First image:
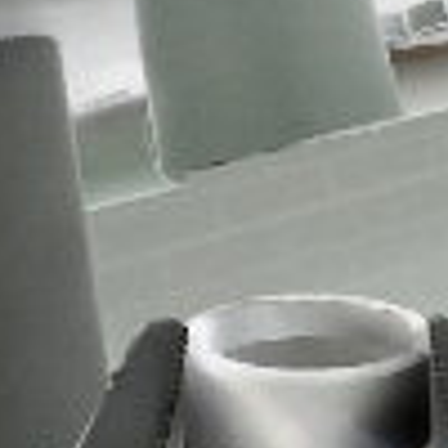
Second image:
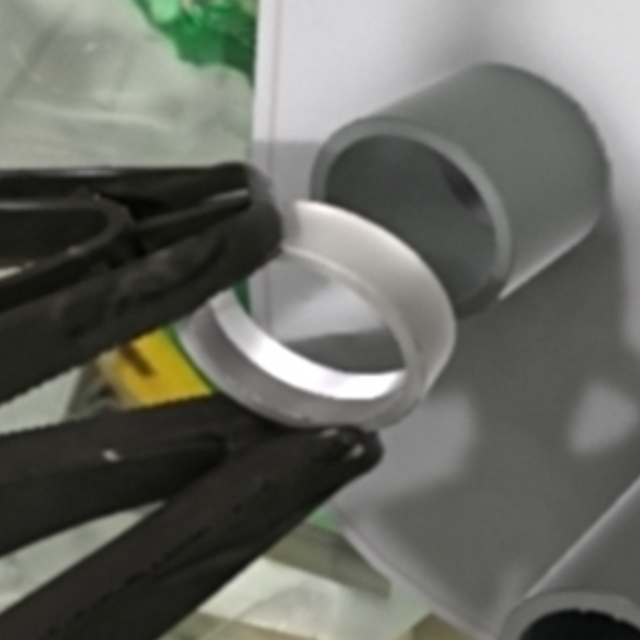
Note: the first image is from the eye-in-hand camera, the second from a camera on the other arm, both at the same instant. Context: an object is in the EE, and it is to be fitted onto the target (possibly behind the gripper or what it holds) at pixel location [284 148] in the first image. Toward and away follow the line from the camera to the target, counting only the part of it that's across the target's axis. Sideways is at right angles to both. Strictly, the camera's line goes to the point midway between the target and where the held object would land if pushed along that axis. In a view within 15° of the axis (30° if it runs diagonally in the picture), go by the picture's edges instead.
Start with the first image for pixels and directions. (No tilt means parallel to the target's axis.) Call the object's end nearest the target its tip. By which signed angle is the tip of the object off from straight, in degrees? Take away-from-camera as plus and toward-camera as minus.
-7°
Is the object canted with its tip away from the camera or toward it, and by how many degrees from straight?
Tip toward the camera, 7°
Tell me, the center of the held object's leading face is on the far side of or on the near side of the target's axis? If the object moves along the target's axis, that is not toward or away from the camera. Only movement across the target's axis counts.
Far side
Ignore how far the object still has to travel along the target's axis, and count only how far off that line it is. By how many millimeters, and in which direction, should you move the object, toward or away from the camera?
2.3 mm toward the camera
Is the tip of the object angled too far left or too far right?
Too far right
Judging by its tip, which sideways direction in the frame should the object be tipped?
Left
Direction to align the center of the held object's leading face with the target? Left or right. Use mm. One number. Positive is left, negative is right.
-1.5
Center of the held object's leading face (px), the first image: (307, 330)
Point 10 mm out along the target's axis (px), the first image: (306, 250)
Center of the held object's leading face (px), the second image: (333, 298)
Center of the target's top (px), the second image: (409, 222)
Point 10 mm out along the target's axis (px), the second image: (355, 256)
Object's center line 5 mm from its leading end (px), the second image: (311, 326)
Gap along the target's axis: 17.4 mm
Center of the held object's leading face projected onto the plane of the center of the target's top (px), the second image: (429, 236)
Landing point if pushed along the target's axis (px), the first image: (270, 152)
